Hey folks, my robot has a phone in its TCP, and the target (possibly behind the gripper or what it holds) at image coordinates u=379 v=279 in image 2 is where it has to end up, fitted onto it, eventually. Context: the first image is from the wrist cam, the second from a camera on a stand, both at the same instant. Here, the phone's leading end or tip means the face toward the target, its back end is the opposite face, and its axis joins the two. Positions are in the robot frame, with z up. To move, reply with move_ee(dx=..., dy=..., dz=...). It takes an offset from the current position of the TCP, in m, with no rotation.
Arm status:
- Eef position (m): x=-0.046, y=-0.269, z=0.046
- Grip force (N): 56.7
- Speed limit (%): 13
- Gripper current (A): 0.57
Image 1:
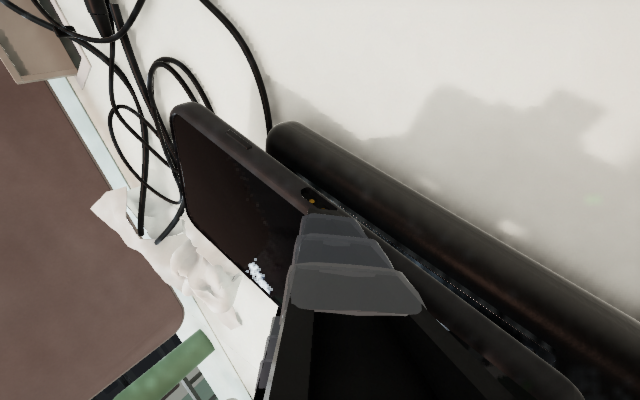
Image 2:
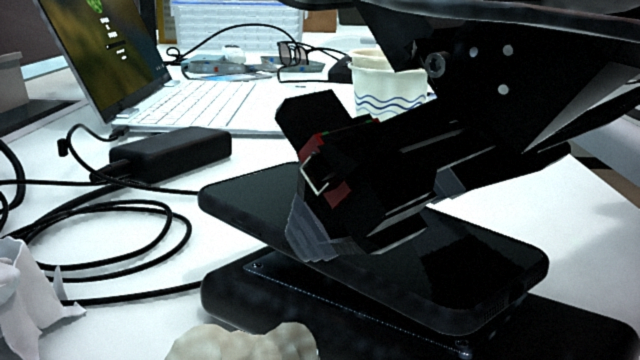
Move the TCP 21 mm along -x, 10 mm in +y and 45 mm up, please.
move_ee(dx=-0.021, dy=0.010, dz=0.045)
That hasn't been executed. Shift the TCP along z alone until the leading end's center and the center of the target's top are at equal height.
move_ee(dx=0.000, dy=0.000, dz=-0.013)
